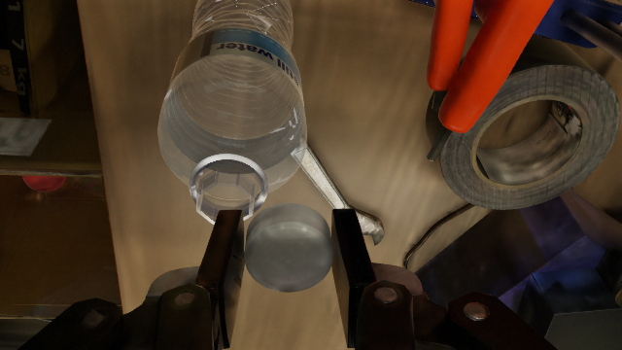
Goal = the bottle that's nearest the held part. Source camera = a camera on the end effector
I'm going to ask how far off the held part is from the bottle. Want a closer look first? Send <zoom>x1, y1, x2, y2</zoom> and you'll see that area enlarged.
<zoom>180, 10, 520, 350</zoom>
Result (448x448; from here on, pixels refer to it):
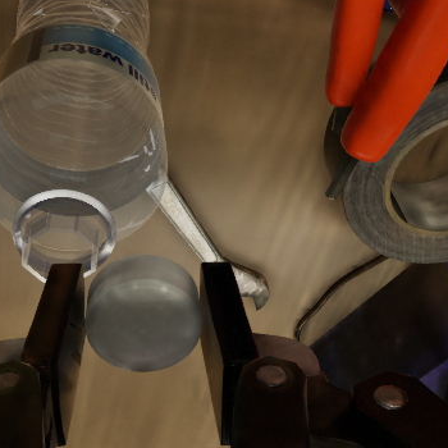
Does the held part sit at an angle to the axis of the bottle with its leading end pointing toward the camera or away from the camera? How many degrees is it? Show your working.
If it were straight, the held part would be seen about 46° from end-on
It's seen about 39° from end-on
Its rear end leans 46 - 39 = 7° toward the camera, so its leading end points away from the camera
So: away, 7 deg
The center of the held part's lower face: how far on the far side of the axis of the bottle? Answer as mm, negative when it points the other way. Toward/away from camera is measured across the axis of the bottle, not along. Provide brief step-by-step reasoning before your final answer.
Leading end at x=143, y=300, bottle at x=59, y=257
Gap along the axis ≈ 25.8 mm
Pushed straight on, it lands at x=141, y=230
Its miss has a component of 31.1 px toward the camera
Scale that way ≈ 2.8 px/mm
Offset = 31.1 / 2.8 = 11.1 mm
So: -11.1
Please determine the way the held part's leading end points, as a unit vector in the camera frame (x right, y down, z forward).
[-0.04, -0.53, 0.85]
